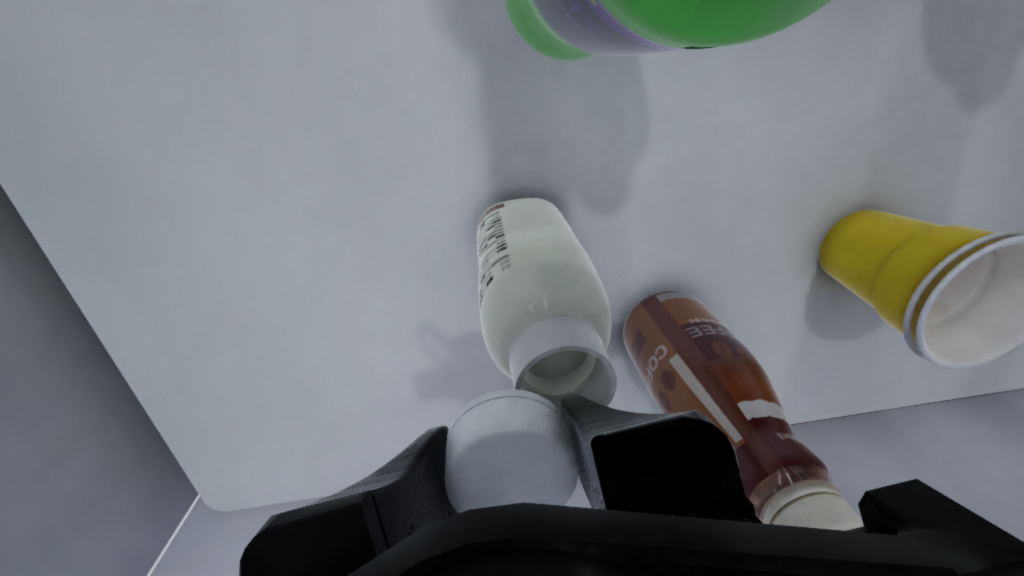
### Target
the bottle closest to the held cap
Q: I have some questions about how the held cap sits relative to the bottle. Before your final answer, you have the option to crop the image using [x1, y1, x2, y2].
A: [370, 226, 720, 576]
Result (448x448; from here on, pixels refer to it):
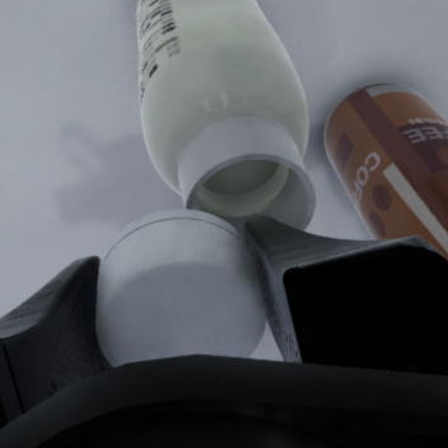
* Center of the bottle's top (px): [251, 208]
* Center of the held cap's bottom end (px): [176, 275]
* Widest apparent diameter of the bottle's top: 133 px
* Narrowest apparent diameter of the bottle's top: 103 px
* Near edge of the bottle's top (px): [242, 154]
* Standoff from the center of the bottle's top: 7.0 mm
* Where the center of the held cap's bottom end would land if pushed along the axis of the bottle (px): [174, 255]

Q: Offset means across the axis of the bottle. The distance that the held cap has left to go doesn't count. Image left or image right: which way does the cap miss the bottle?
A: Image left

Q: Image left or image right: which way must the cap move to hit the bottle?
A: Image right

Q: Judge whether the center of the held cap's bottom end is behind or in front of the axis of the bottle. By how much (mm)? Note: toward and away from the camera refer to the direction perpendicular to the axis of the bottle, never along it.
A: Behind, 10.4 mm

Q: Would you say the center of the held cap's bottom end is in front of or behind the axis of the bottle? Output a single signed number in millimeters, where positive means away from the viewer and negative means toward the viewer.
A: 10.4

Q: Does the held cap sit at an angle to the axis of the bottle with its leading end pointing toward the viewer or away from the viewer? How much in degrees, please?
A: Away, 6°
